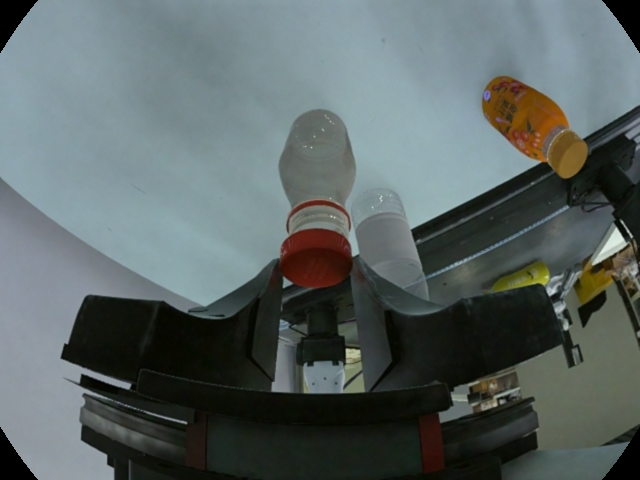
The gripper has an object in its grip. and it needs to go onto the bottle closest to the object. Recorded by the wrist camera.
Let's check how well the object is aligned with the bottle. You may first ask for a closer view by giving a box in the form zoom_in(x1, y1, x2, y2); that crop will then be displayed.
zoom_in(260, 180, 380, 300)
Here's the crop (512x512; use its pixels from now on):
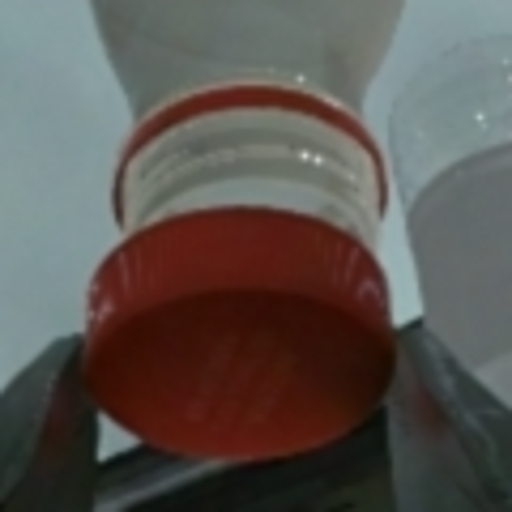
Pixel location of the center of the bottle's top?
(252, 263)
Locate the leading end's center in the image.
(238, 309)
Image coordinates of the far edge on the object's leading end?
(242, 394)
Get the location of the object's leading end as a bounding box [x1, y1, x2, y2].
[86, 204, 390, 394]
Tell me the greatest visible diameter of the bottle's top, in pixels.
247 px
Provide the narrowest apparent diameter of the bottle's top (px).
157 px
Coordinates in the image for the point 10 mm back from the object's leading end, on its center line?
(240, 372)
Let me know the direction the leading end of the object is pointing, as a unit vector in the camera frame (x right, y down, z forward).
[-0.03, -0.76, 0.65]
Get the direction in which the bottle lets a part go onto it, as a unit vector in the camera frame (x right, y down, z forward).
[-0.03, -0.77, 0.64]
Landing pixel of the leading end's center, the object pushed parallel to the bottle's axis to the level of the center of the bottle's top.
(237, 254)
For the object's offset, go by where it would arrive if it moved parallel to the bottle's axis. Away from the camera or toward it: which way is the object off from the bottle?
toward
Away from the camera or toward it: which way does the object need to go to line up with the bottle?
away
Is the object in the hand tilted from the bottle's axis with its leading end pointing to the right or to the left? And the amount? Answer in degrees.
0°
